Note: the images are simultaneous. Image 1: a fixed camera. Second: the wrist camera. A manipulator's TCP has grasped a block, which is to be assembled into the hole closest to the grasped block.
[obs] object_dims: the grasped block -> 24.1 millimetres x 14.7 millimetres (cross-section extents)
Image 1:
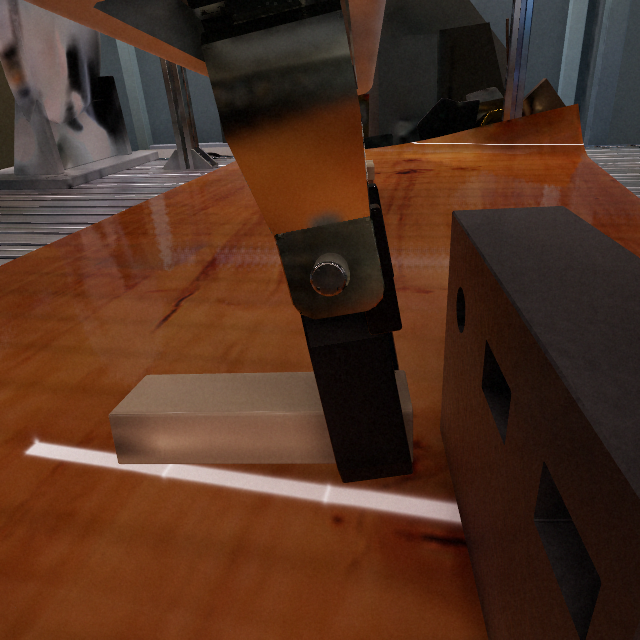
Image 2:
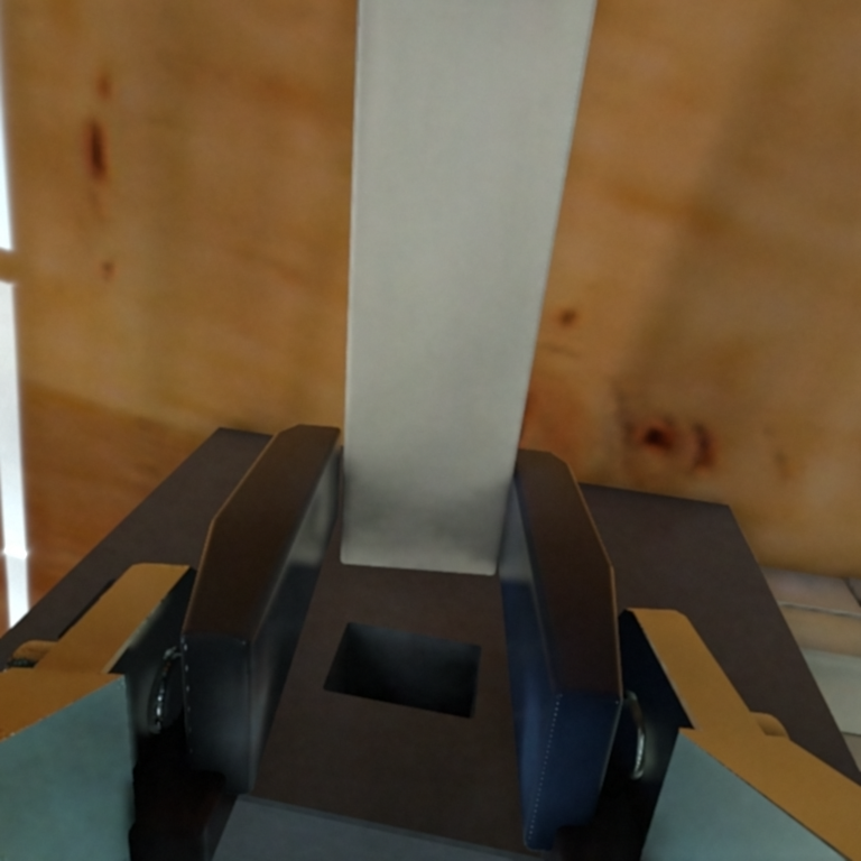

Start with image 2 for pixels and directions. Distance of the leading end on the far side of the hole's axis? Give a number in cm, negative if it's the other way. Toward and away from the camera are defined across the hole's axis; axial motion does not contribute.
0.7
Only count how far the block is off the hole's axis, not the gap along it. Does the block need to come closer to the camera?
Yes.
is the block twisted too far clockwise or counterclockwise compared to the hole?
counterclockwise
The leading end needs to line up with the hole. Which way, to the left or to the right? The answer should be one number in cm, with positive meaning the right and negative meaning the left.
0.0
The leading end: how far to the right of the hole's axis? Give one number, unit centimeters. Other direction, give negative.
0.0
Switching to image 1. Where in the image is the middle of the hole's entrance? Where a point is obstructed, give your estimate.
(494, 389)
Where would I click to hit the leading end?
(408, 413)
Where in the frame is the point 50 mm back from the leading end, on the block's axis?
(221, 415)
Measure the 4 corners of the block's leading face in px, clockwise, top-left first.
(405, 369), (413, 411), (413, 464), (405, 416)
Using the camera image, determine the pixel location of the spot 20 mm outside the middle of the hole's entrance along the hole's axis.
(414, 390)
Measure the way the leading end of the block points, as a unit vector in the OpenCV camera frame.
[1.00, -0.03, -0.09]
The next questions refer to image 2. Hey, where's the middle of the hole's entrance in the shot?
(406, 666)
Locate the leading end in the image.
(419, 541)
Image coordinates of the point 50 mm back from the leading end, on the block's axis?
(451, 227)
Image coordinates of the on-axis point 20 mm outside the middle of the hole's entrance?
(414, 576)
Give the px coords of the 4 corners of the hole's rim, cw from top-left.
(347, 621), (482, 645), (474, 719), (321, 690)
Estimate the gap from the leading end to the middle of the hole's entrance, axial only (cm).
2.1 cm
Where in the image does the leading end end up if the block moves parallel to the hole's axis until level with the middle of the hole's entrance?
(410, 636)
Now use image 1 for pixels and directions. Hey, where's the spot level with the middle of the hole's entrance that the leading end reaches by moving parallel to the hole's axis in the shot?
(492, 412)
